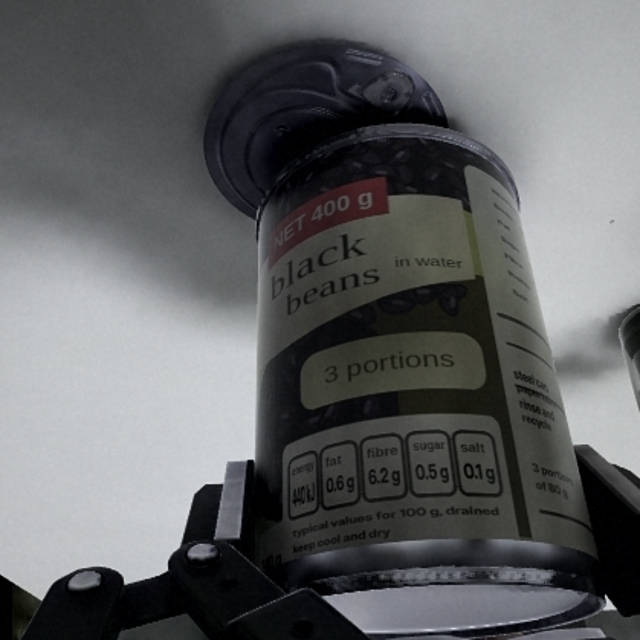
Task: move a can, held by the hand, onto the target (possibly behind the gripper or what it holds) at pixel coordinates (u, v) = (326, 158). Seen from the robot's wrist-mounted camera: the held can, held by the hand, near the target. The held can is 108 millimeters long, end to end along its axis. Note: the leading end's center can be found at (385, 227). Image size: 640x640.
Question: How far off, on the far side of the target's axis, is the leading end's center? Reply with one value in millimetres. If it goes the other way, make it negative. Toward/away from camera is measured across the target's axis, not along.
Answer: 17.2
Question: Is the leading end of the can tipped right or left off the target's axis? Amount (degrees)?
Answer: 0°
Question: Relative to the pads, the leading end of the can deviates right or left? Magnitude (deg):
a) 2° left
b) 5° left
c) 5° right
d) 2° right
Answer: d
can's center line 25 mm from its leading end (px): (392, 298)
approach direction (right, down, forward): [-0.02, -0.88, 0.48]
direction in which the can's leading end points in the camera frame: [-0.02, -0.88, 0.48]
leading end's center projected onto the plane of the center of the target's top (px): (382, 196)
